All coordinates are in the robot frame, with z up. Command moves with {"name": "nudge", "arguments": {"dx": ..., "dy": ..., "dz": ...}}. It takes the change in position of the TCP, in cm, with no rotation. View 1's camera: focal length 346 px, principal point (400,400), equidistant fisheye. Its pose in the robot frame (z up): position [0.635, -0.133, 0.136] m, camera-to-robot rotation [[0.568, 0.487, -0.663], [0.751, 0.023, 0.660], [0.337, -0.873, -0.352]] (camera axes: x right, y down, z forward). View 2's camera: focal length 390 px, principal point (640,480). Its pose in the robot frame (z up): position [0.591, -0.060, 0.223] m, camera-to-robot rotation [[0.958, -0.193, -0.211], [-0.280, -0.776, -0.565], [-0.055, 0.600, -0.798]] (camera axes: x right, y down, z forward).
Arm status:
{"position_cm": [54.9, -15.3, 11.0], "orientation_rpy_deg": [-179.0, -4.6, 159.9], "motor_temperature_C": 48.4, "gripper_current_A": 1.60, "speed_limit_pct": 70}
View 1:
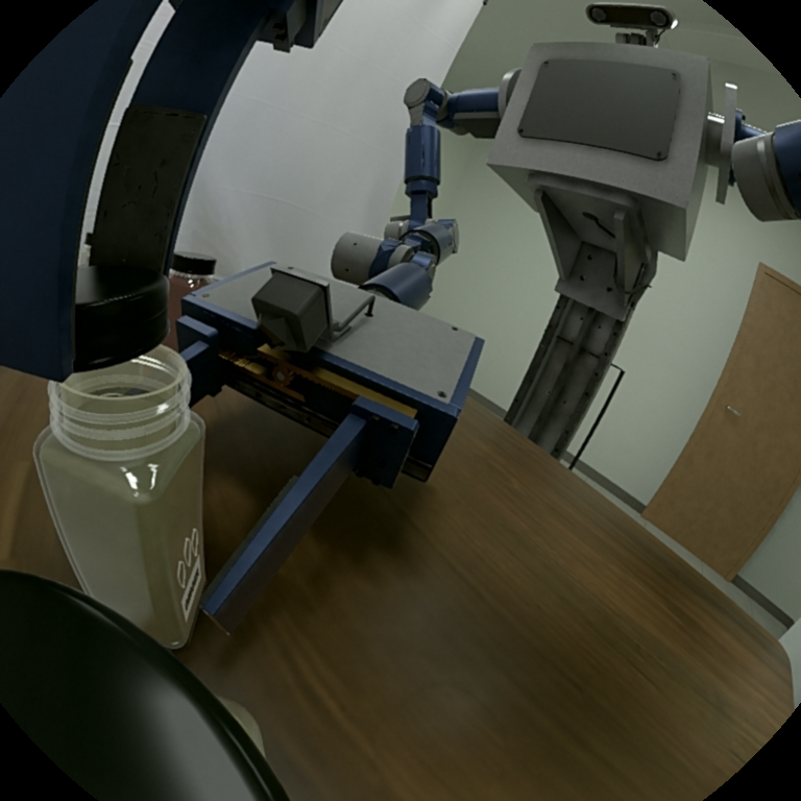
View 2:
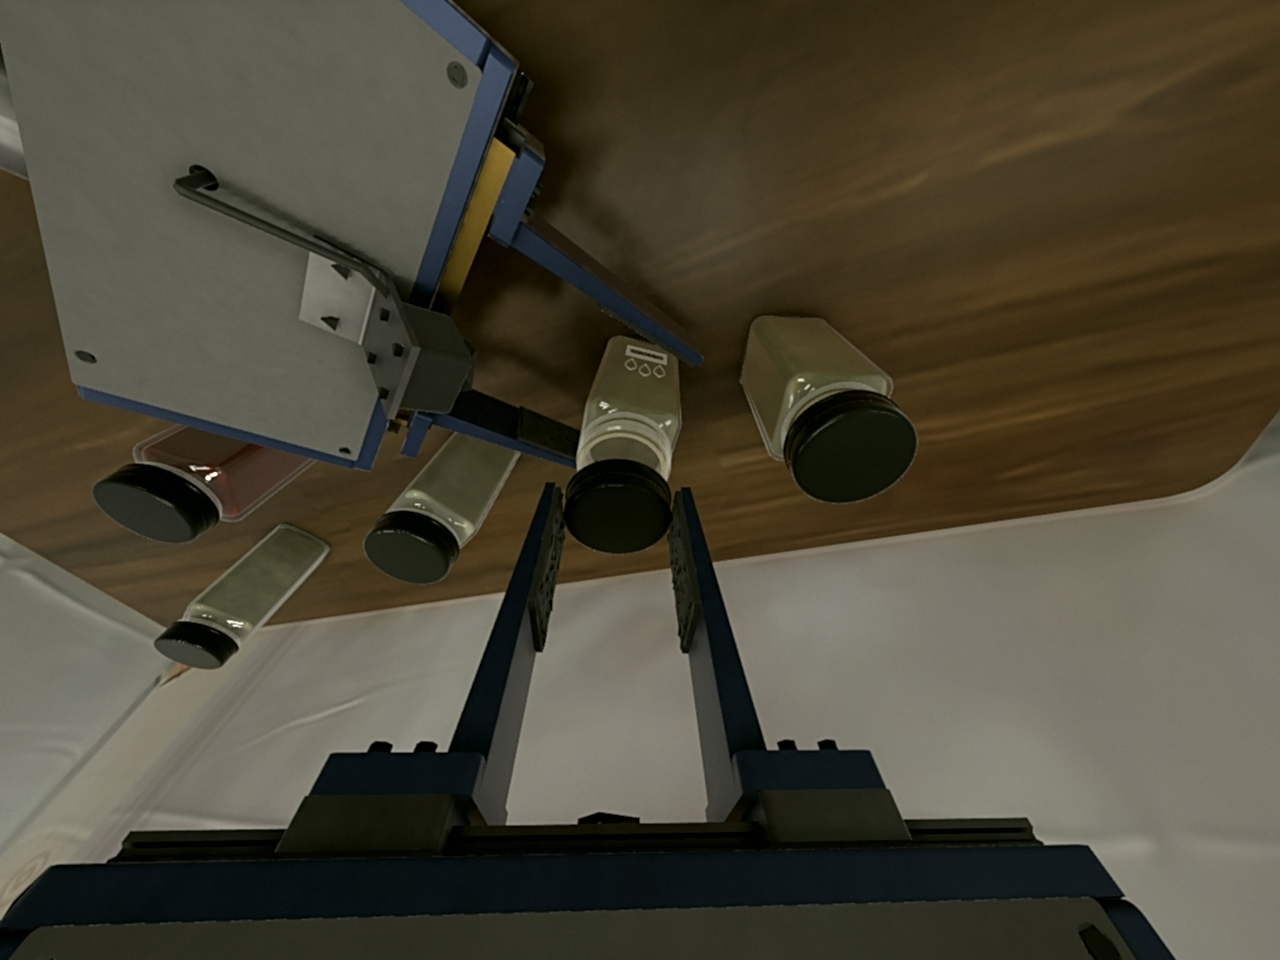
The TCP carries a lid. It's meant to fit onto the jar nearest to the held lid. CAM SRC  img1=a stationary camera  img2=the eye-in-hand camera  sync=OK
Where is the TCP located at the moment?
[54.9, -15.3, 11.0]
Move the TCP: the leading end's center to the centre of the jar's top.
{"name": "nudge", "arguments": {"dx": 0.4, "dy": 0.8, "dz": -0.5}}
